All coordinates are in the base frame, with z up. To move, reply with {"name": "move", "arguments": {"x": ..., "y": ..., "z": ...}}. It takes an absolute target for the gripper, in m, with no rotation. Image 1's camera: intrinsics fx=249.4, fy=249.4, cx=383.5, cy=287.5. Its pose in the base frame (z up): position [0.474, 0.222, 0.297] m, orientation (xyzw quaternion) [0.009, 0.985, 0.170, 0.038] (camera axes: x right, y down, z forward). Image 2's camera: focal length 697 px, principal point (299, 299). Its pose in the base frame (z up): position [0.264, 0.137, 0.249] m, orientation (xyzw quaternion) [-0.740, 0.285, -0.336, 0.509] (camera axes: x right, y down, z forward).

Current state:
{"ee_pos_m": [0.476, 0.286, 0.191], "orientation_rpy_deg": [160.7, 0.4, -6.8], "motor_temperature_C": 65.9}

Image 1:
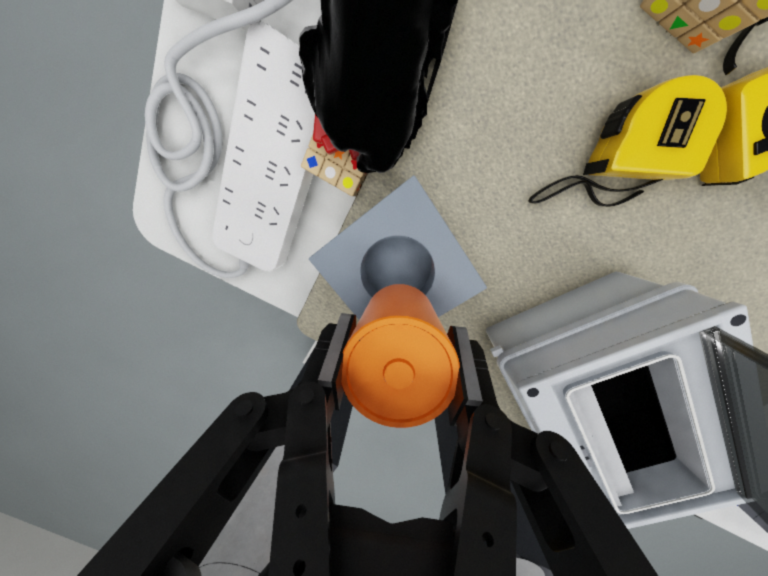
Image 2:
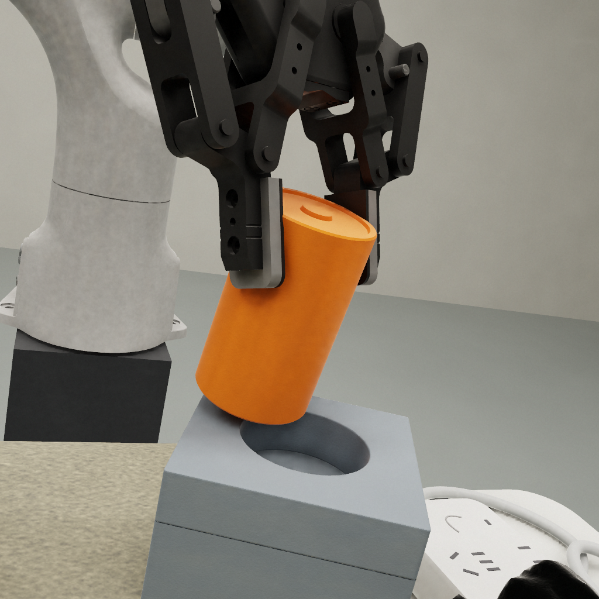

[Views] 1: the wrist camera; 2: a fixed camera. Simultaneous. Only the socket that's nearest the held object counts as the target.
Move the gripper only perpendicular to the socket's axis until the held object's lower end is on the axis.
{"name": "move", "arguments": {"x": 0.478, "y": 0.256, "z": 0.191}}

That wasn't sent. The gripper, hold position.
{"name": "move", "arguments": {"x": 0.476, "y": 0.286, "z": 0.191}}

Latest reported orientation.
[160.7, 0.4, -6.8]
